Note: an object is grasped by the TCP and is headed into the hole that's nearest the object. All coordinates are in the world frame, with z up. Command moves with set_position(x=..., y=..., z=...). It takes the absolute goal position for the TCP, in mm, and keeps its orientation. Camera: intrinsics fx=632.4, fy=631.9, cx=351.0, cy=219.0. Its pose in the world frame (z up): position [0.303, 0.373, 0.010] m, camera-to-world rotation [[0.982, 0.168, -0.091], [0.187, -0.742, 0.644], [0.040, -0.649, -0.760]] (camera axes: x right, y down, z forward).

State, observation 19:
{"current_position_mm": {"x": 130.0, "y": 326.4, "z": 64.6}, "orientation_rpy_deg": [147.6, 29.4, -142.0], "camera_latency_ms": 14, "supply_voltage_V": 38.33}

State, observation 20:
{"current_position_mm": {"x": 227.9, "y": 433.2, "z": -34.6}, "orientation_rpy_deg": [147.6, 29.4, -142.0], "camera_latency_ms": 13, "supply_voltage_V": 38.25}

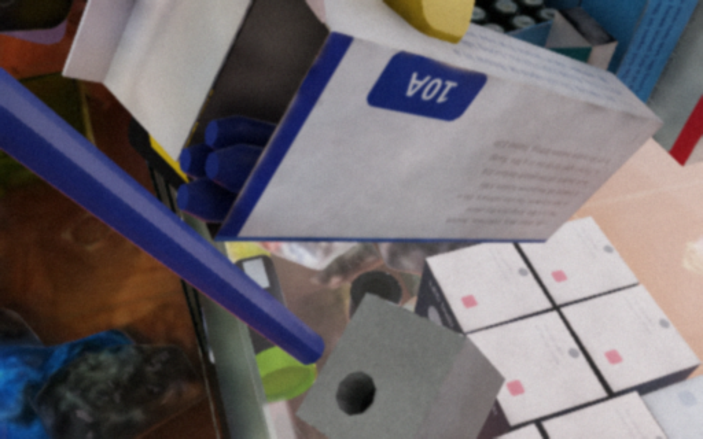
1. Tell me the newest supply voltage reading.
38.25 V
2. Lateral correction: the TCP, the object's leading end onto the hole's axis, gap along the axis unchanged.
set_position(x=232.6, y=427.4, z=-33.6)
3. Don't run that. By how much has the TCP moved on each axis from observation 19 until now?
{"x": 97.9, "y": 106.8, "z": -99.2}
